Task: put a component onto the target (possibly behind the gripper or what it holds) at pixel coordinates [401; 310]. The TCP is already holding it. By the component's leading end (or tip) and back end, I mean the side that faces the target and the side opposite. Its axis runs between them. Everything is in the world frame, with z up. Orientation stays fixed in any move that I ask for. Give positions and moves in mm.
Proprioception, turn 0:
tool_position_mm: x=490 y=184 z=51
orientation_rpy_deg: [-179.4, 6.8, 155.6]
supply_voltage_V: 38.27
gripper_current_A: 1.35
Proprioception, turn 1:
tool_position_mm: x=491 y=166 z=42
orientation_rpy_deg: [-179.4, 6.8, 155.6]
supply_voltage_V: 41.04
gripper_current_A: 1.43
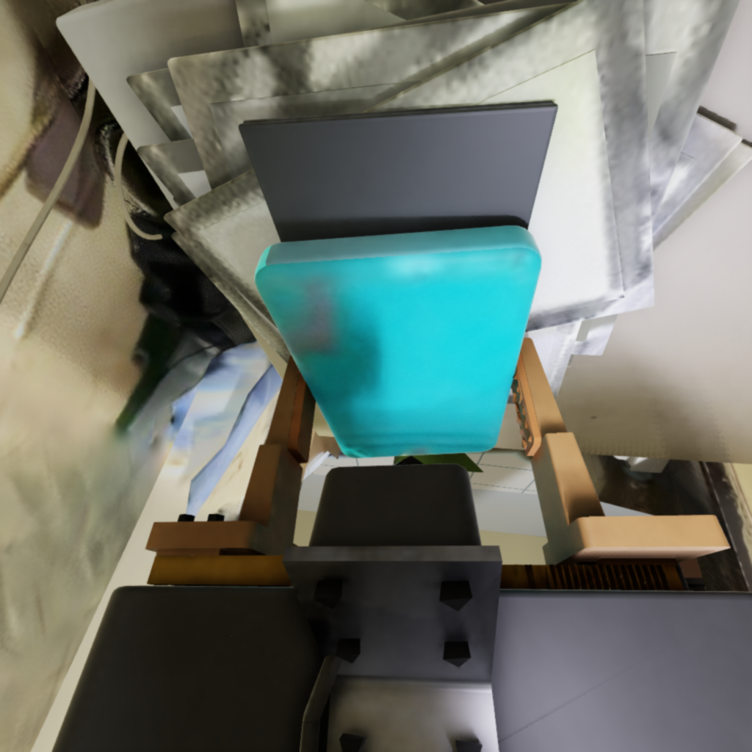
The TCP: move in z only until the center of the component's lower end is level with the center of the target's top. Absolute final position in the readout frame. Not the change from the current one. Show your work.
Now at x=491 y=166 z=42
Move by x=0 y=0 z=-8
x: 491 + 0 = 491
y: 166 + 0 = 166
z: 42 - 8 = 34
Answer: x=491 y=166 z=34
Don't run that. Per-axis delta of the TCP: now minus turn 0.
x=1 y=-18 z=-9
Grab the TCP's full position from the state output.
x=491 y=166 z=42
